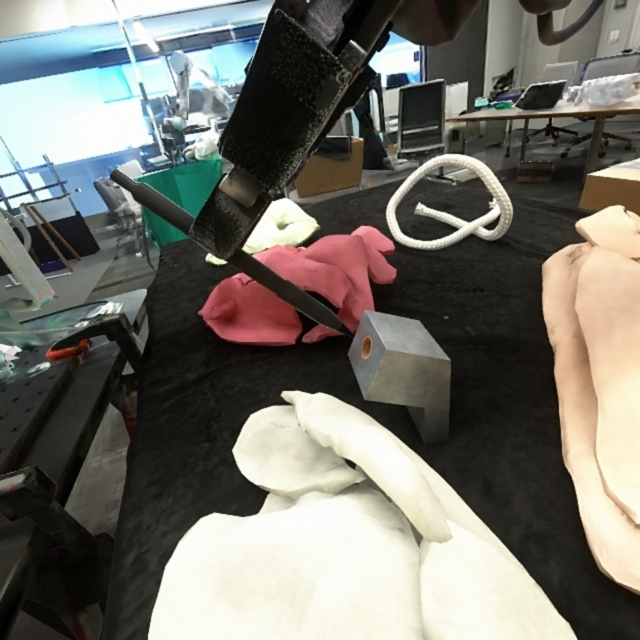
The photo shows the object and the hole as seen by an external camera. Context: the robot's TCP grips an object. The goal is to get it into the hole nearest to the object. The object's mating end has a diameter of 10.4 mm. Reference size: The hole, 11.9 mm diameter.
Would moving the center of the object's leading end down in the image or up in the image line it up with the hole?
down
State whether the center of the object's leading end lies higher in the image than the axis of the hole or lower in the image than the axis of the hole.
higher
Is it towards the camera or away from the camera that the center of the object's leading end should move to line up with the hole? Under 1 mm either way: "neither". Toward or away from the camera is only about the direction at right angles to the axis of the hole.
towards
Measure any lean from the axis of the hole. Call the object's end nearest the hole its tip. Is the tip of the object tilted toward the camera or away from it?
away
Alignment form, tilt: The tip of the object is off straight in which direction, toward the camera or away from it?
The tip is off straight by 4° away from the camera.
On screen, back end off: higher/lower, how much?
Higher, 22°
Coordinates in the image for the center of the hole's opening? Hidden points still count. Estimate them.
(366, 347)
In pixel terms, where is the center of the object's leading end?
(352, 335)
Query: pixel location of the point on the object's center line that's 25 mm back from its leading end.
(318, 312)
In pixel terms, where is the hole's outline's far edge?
(362, 346)
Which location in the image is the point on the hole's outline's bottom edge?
(364, 357)
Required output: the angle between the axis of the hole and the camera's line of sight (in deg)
66
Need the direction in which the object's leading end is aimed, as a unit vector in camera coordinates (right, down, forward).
[0.80, 0.53, 0.28]
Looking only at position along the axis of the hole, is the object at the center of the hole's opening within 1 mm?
no
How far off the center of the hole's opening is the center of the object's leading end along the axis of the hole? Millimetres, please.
8.2 mm
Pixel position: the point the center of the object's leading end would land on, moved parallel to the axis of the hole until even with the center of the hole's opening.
(365, 337)
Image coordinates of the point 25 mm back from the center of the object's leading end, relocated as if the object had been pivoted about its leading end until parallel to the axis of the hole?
(311, 327)
